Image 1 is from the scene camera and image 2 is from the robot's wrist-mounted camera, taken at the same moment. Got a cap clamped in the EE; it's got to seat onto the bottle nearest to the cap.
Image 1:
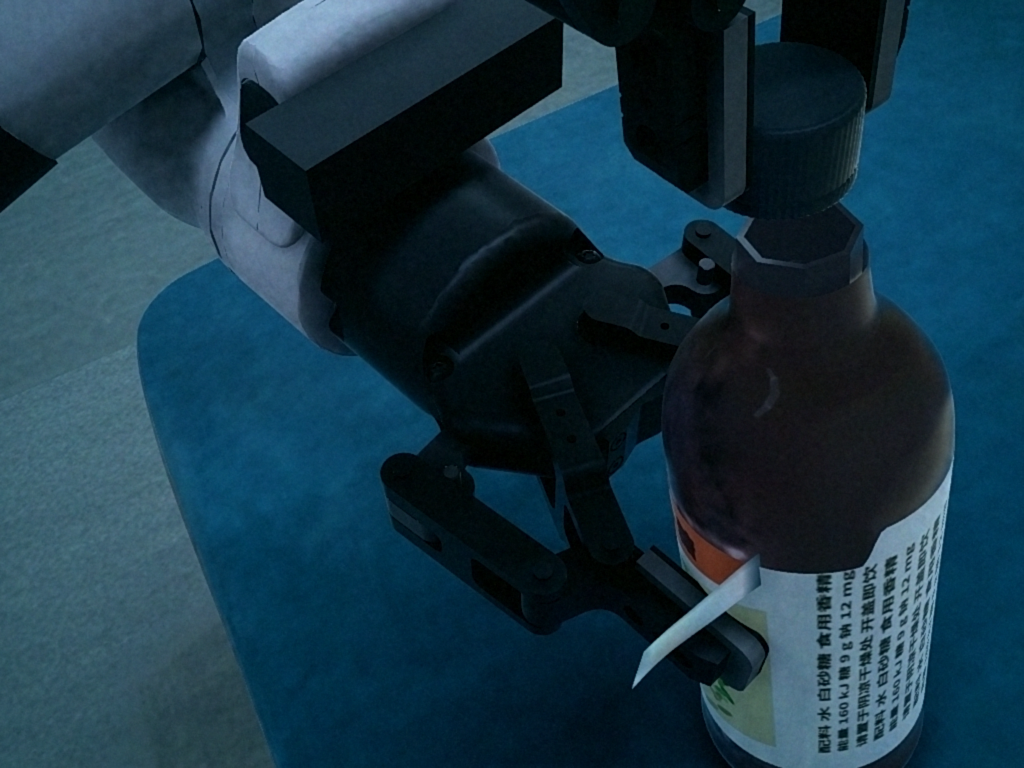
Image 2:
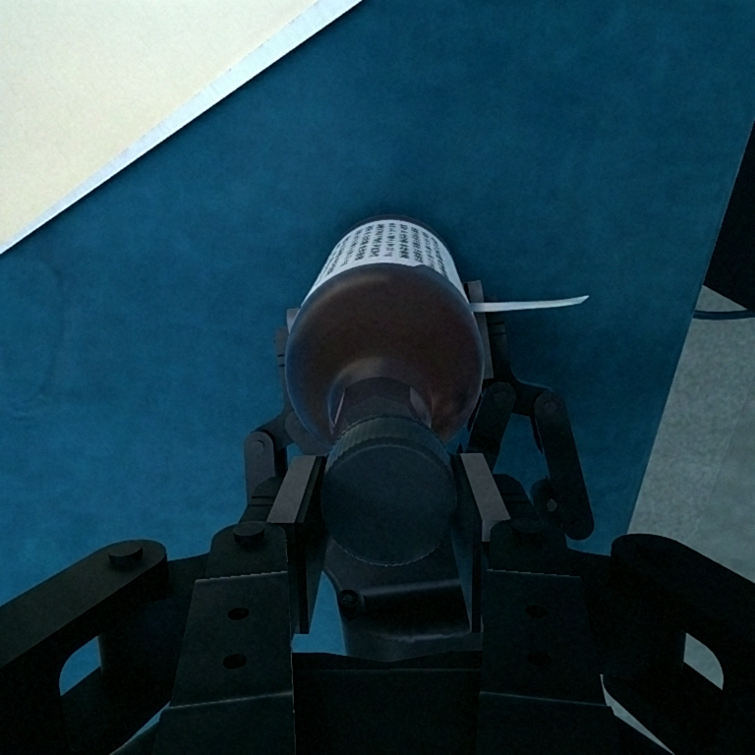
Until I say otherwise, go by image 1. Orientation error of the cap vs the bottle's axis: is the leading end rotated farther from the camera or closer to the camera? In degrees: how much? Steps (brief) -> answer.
If it were straight, the cap would be seen about 57° from end-on
It's seen about 51° from end-on
Its tail end leans 57 - 51 = 6° closer to the camera, so its leading end points farther from the camera
=> 6° farther
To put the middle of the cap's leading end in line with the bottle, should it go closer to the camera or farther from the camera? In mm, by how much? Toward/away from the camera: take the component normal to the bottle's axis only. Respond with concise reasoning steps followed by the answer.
Image 1: leading end at (775, 169), bottle at (798, 231)
Image 2: leading end at (389, 472), bottle at (379, 434)
Let g be the gap along the axis, d the offset away from image 1's camera, and s the offset to the right in image 1
s ≈ -4.1 mm
In image 1 it looks 12.0 mm out along the axis: 0.81 g + 0.59 d + 0.01 s = 12.0
In image 2 it looks 2.8 mm across the axis (right is positive): -0.65 d - 0.76 s = 2.8
Solving: g = 14.5 mm, d = 0.5 mm
=> 0.5 mm closer
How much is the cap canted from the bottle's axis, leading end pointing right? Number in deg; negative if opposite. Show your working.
Leading end at (775, 169)
10 mm back along its center line: (778, 125)
If it were straight, that would be at (773, 122)
The difference has a component of 4.9 px right
At about 5.61 px/mm, that's 4.9 / 5.61 = 0.9 mm
Its tail end leans asin(0.9 / 10) = 5° that way, so its leading end points left
=> -5
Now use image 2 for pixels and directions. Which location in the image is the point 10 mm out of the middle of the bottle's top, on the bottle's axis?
(378, 451)
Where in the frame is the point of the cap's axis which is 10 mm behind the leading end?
(388, 488)
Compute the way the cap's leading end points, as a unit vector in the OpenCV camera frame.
[0.02, -0.22, 0.97]
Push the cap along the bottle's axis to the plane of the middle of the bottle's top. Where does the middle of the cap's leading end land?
(389, 445)
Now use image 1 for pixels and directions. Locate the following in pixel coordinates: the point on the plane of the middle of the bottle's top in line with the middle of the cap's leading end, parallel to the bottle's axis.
(777, 231)
